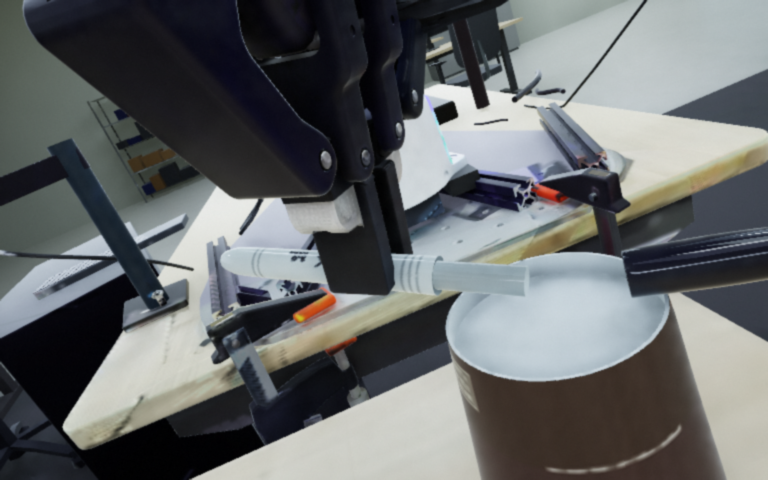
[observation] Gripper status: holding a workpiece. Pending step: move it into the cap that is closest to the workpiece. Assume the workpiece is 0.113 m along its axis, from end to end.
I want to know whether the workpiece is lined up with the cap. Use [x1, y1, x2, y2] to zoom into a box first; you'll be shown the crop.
[370, 150, 660, 440]
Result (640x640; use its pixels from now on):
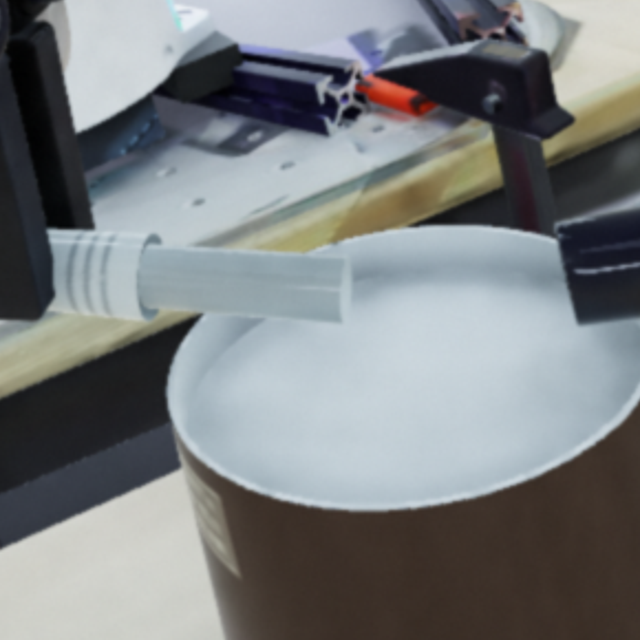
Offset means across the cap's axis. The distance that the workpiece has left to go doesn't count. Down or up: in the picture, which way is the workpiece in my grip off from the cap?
up
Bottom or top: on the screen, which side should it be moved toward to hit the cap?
bottom
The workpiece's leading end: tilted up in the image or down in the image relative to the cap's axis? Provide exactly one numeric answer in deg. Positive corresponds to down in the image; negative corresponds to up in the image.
13
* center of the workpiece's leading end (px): (346, 290)
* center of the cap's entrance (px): (564, 274)
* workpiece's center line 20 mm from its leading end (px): (196, 279)
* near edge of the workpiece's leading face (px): (340, 290)
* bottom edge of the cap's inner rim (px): (574, 317)
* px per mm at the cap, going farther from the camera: 0.1
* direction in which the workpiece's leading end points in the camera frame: [0.90, 0.04, -0.43]
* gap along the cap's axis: 25.5 mm
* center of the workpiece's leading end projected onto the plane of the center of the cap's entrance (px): (560, 256)
